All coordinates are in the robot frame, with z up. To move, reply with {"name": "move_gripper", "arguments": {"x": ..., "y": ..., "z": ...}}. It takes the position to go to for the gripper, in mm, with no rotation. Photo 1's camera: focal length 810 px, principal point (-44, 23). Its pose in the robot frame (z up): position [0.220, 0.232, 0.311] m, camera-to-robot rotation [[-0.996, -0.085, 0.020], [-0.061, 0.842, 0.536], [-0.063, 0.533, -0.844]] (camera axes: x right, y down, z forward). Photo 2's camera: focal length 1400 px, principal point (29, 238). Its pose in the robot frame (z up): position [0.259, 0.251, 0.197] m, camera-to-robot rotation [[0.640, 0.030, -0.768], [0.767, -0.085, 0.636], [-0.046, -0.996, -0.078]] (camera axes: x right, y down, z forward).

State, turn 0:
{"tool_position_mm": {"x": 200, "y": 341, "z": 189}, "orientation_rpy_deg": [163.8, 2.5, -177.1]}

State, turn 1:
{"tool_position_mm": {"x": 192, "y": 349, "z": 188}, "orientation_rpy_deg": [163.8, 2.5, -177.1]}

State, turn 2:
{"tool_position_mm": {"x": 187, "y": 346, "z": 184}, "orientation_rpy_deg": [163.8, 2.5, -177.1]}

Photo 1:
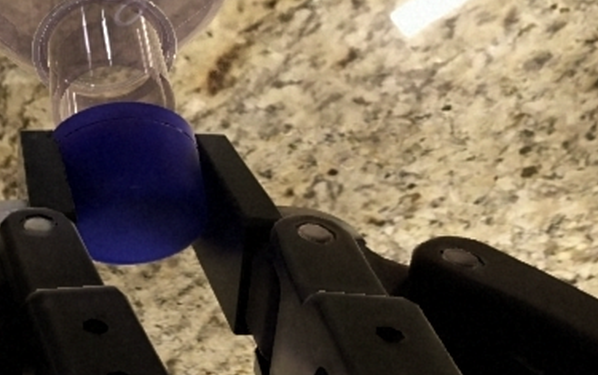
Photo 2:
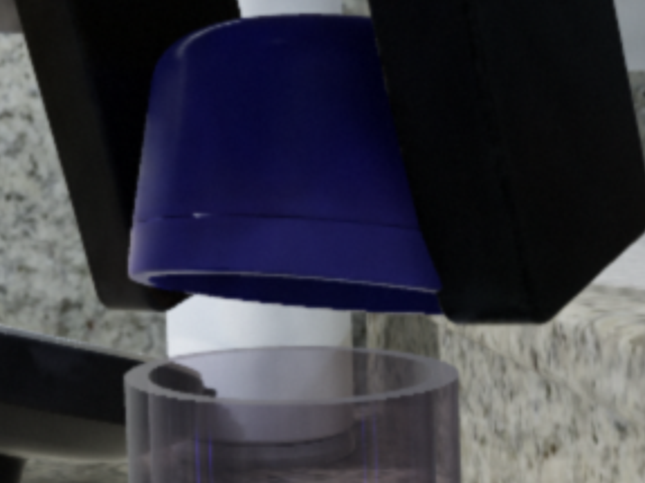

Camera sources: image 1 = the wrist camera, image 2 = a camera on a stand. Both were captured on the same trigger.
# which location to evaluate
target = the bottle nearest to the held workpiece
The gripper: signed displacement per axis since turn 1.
{"x": -5, "y": -3, "z": -4}
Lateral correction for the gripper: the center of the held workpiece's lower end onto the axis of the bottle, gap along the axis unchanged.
{"name": "move_gripper", "arguments": {"x": 189, "y": 341, "z": 184}}
